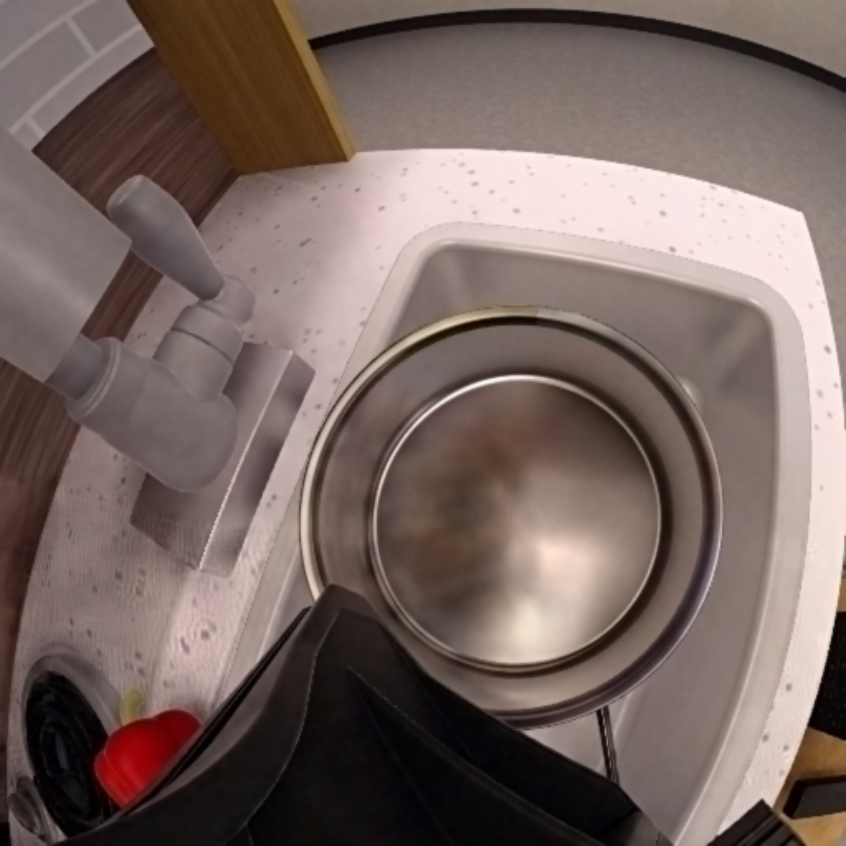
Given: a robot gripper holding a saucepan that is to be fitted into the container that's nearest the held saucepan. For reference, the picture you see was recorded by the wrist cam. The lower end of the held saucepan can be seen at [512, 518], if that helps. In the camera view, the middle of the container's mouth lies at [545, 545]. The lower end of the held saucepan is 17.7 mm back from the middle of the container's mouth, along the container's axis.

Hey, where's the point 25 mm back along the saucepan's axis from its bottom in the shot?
[499, 509]

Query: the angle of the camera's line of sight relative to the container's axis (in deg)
7 deg

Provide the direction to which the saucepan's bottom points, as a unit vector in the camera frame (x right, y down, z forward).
[0.32, 0.30, 0.90]

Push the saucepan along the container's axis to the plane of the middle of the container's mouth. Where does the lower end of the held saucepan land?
[514, 528]

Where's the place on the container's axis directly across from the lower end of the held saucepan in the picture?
[548, 538]

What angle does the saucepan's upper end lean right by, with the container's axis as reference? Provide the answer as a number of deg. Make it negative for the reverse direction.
-5

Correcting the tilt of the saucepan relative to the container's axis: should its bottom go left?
Yes

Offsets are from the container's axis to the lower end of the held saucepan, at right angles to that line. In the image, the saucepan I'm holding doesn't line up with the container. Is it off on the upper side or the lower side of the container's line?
upper

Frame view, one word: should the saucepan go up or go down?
down

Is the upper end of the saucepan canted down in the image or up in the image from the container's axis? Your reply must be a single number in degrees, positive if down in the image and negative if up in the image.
4

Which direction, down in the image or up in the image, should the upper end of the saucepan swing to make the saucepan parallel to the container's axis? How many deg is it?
Up, 4 deg

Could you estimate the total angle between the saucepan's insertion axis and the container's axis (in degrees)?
7 deg
